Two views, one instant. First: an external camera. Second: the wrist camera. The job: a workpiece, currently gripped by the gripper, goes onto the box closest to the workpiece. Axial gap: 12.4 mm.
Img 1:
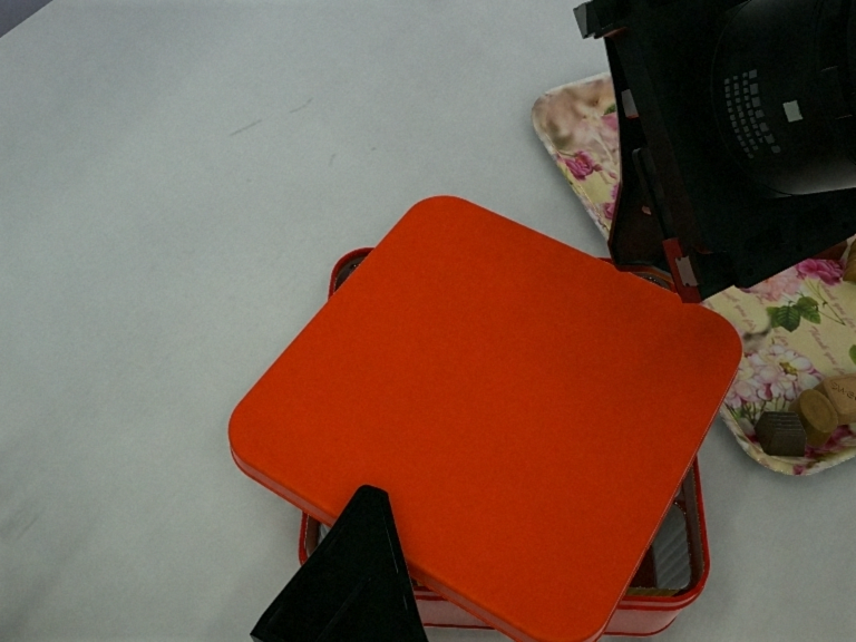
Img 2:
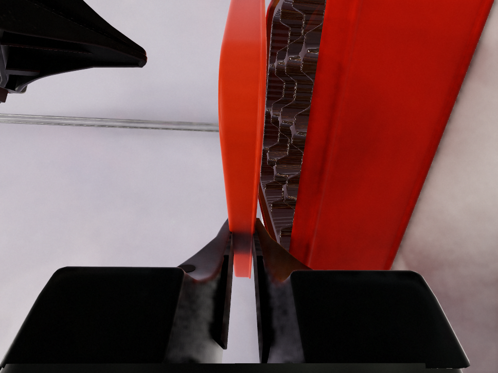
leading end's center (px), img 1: (491, 396)
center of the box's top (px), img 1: (504, 405)
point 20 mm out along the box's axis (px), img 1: (508, 385)
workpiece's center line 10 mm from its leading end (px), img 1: (492, 384)
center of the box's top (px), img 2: (271, 120)
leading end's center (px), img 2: (255, 129)
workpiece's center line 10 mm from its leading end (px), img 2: (243, 128)
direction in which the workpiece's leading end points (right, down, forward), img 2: [1.00, 0.03, 0.00]
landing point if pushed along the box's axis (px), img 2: (271, 129)
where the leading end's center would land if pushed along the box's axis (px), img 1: (489, 407)
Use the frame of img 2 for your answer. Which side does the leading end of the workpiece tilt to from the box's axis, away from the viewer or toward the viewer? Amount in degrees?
toward, 5 degrees
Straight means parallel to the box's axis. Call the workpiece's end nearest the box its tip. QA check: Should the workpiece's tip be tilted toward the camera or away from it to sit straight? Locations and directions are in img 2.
The tip should be tilted 5° away from the camera.
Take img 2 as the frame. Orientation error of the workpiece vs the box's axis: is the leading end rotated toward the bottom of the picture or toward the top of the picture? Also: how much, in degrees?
up, 1 degree
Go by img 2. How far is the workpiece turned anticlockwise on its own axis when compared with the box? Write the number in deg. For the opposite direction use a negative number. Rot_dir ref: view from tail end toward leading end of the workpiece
-30
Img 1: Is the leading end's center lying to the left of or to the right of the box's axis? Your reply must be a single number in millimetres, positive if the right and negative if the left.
-6.7
